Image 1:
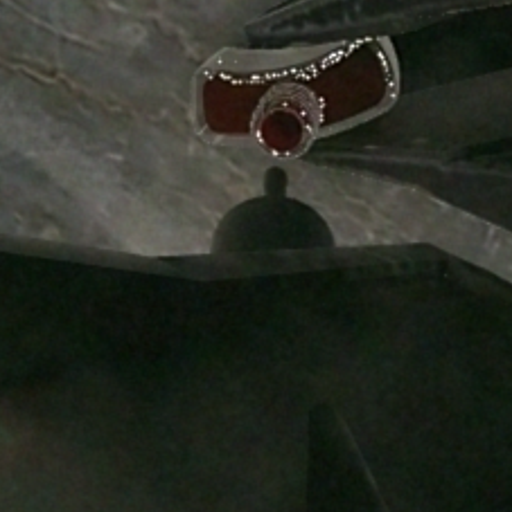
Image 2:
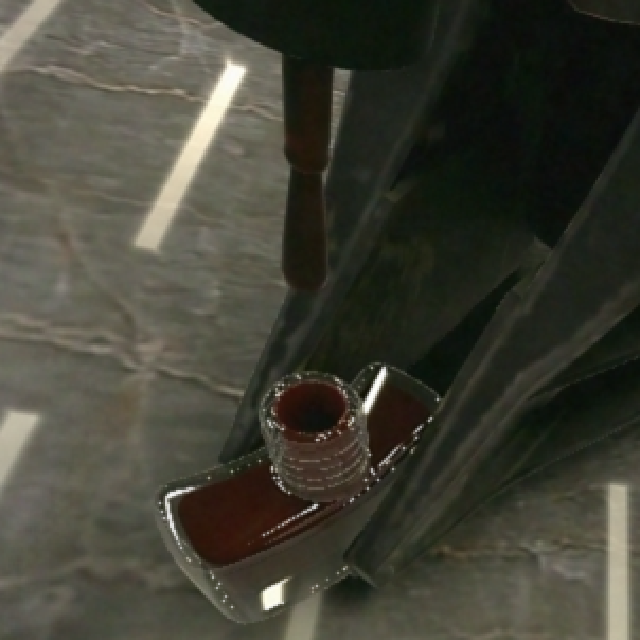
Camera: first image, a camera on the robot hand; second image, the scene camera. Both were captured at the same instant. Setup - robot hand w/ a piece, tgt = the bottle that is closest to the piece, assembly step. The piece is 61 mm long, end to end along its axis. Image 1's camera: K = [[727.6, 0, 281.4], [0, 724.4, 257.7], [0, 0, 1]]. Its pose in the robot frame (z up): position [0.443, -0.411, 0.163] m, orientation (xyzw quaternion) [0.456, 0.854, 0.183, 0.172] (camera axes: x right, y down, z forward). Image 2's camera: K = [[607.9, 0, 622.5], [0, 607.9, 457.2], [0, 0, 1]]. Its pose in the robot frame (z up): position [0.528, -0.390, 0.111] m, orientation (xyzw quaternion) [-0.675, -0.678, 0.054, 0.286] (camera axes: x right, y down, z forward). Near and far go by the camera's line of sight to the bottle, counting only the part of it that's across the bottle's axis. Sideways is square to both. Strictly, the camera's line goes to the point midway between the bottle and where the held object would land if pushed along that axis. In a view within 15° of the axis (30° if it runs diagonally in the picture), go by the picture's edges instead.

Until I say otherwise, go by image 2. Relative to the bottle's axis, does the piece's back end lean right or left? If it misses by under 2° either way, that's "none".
right

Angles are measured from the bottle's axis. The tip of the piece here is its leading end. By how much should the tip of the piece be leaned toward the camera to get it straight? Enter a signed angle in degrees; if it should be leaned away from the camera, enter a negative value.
-2°

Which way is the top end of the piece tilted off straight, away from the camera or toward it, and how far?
Away from the camera, 2 degrees

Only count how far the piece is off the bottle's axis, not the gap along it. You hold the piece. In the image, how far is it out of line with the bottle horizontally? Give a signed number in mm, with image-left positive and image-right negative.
-1.6 mm
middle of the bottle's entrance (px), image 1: (281, 131)
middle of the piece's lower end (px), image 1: (275, 175)
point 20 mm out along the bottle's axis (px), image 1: (264, 172)
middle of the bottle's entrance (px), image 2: (311, 407)
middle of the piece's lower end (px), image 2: (304, 281)
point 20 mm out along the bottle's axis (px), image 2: (287, 294)
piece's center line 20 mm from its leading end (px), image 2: (307, 72)
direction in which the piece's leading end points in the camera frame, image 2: [-0.41, 0.50, 0.76]
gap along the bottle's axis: 21.0 mm
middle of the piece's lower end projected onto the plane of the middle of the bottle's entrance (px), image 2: (325, 401)
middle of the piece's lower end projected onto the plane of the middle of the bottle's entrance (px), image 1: (291, 131)
